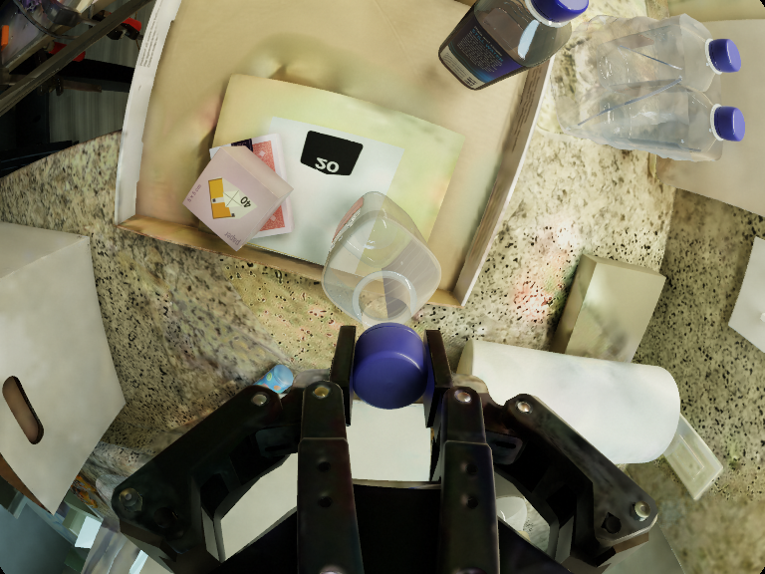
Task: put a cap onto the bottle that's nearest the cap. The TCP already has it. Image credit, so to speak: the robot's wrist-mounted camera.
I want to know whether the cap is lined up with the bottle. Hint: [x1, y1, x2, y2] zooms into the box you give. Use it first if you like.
[340, 270, 470, 400]
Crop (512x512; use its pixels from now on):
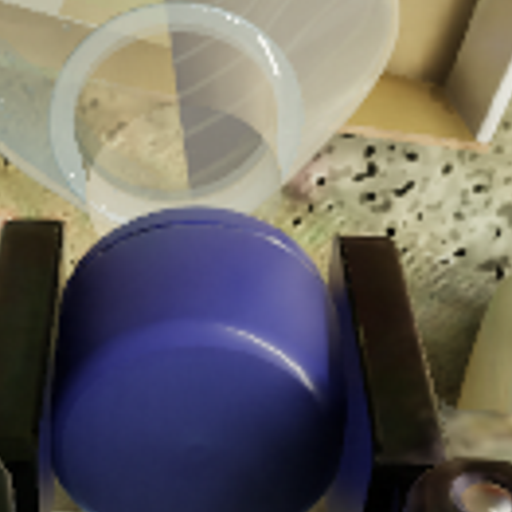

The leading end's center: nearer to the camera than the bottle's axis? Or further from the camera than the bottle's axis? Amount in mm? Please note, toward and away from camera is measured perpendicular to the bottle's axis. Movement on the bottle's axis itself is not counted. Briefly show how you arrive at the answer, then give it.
Leading end at [195, 319], bottle at [185, 195]
Gap along the axis ≈ 17.4 mm
Pushed straight on, it lands at [185, 234]
Its miss has a component of 38.8 px further from the camera
Scale that way ≈ 7.33 px/mm
Offset = 38.8 / 7.33 = 5.3 mm
Answer: 5.3 mm further

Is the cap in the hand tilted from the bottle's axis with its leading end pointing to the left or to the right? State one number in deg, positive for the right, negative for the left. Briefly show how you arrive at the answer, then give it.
Leading end at [195, 319]
20 mm back along its center line: [196, 441]
If it were straight, that would be at [210, 441]
The difference has a component of 13.3 px to the left
At about 10.62 px/mm, that's 13.3 / 10.62 = 1.3 mm
Its tail end leans asin(1.3 / 20) = 4° that way, so its leading end points to the right
Answer: +4

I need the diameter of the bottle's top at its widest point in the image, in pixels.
198

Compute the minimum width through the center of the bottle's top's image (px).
170

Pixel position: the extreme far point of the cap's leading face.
[208, 423]

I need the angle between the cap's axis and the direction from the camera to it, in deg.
35

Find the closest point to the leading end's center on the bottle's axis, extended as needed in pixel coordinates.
[195, 277]
